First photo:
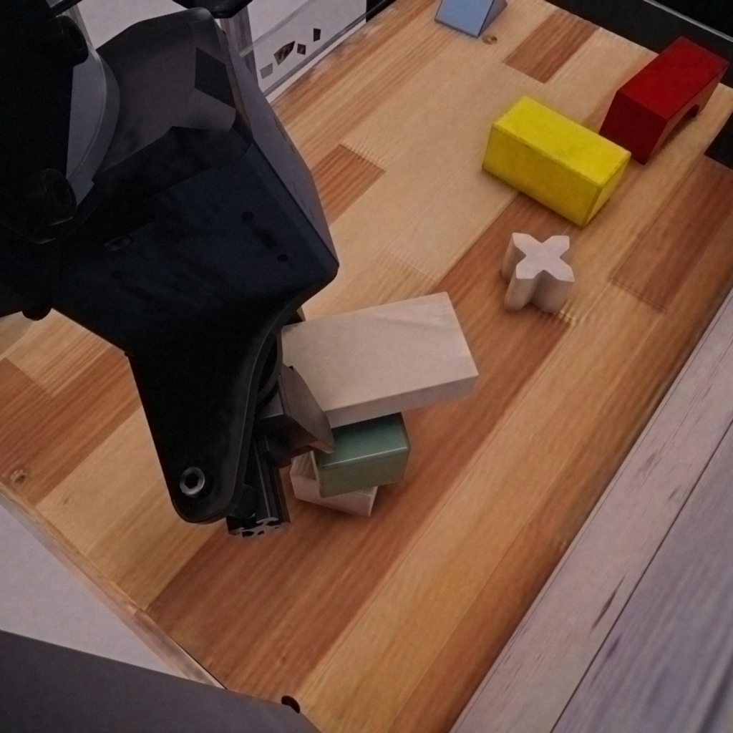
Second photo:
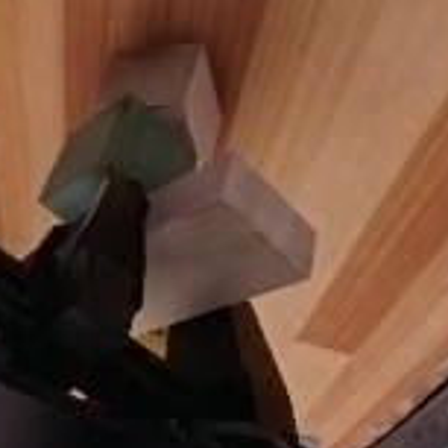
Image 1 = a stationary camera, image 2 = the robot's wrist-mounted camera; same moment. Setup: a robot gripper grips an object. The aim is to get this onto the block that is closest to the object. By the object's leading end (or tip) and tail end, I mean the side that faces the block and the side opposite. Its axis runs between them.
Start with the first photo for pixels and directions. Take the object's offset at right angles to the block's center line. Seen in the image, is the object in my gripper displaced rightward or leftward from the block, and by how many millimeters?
Leftward, 11.6 mm

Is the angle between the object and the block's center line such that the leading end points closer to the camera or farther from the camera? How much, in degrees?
1° farther

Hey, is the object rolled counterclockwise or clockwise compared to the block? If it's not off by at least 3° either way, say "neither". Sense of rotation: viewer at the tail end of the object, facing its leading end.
neither

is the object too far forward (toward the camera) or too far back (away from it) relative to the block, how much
too far back, 6.4 mm

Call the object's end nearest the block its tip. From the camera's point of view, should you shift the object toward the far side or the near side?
The near side
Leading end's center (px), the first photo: (315, 385)
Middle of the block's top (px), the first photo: (354, 418)
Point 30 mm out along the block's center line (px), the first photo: (355, 373)
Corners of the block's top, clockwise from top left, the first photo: (298, 387), (389, 367), (414, 450), (317, 472)
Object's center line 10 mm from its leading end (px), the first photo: (314, 370)
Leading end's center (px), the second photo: (142, 252)
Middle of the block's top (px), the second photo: (106, 215)
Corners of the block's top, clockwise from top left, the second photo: (33, 202), (101, 161), (181, 228), (110, 260)
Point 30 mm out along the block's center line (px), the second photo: (71, 306)
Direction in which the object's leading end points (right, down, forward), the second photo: [0.22, -0.78, 0.59]
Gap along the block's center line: 10.9 mm
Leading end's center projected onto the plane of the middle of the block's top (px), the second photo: (152, 221)
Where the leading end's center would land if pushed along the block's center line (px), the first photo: (317, 400)
